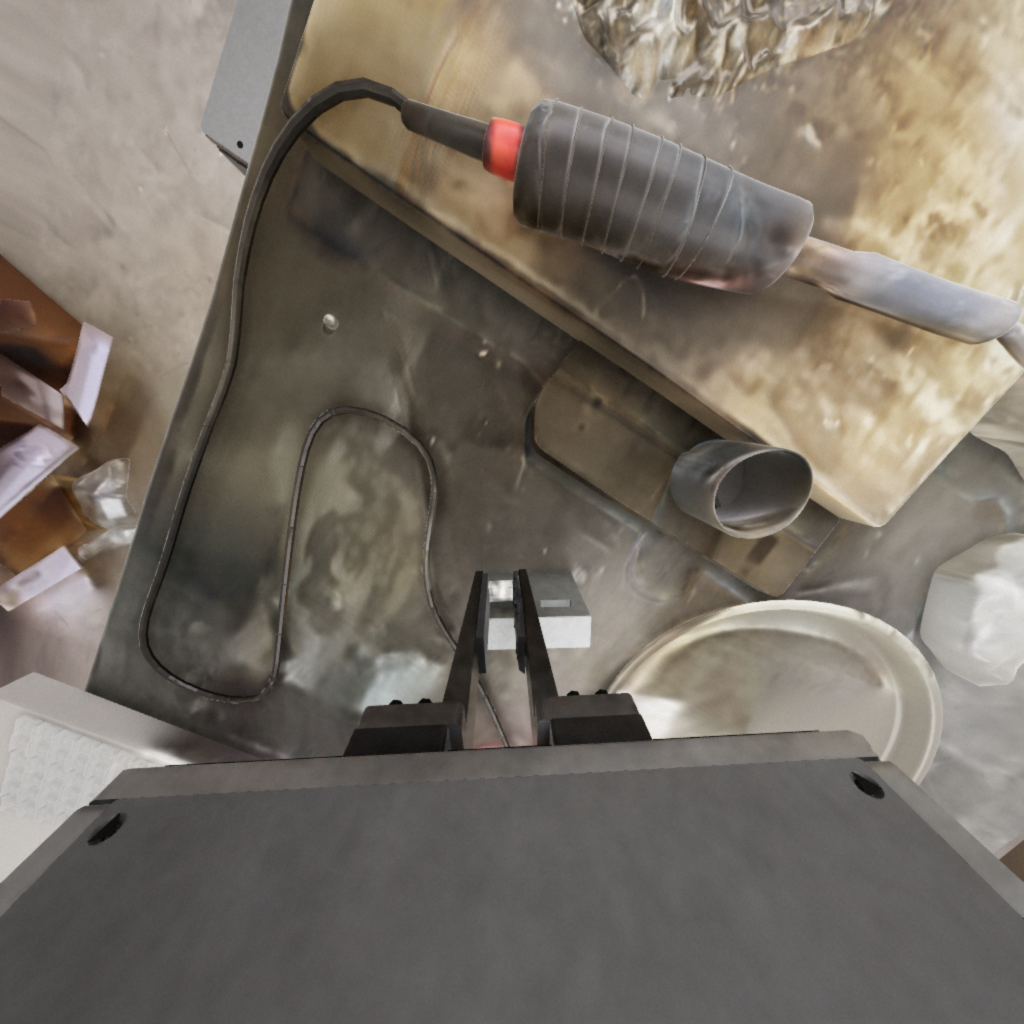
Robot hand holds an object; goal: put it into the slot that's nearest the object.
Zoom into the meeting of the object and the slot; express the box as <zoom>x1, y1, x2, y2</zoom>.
<zoom>440, 560, 540, 660</zoom>
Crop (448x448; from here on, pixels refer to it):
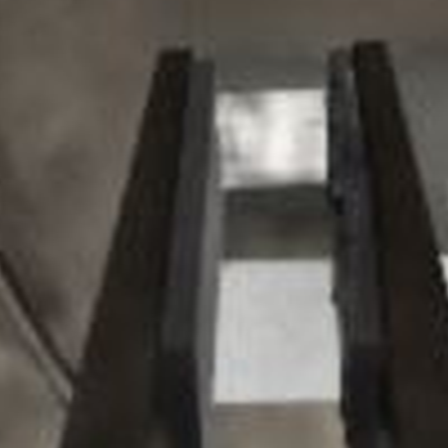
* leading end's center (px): (277, 174)
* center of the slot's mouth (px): (283, 199)
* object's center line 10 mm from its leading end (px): (274, 120)
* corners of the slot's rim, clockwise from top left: (212, 186), (355, 182), (356, 213), (208, 217)
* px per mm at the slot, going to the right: 7.8
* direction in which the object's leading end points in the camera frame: [0.02, 0.81, 0.59]
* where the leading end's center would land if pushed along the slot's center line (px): (279, 226)
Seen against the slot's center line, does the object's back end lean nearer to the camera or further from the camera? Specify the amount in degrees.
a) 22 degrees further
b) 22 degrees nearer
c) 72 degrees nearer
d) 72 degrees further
b
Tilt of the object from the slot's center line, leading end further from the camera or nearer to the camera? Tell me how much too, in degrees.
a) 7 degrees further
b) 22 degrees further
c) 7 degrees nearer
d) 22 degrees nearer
b
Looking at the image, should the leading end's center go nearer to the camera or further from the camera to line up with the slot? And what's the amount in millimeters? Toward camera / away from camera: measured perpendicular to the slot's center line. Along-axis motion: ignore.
further, 6.3 mm
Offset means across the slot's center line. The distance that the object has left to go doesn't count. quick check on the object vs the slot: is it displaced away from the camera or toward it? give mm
toward the camera, 6.3 mm
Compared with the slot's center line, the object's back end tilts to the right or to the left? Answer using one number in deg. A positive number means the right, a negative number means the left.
-1
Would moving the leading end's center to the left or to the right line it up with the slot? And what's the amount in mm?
right, 0.6 mm
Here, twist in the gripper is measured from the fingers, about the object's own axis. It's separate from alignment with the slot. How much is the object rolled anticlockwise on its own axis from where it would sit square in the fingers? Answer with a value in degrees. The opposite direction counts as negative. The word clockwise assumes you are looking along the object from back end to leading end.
0
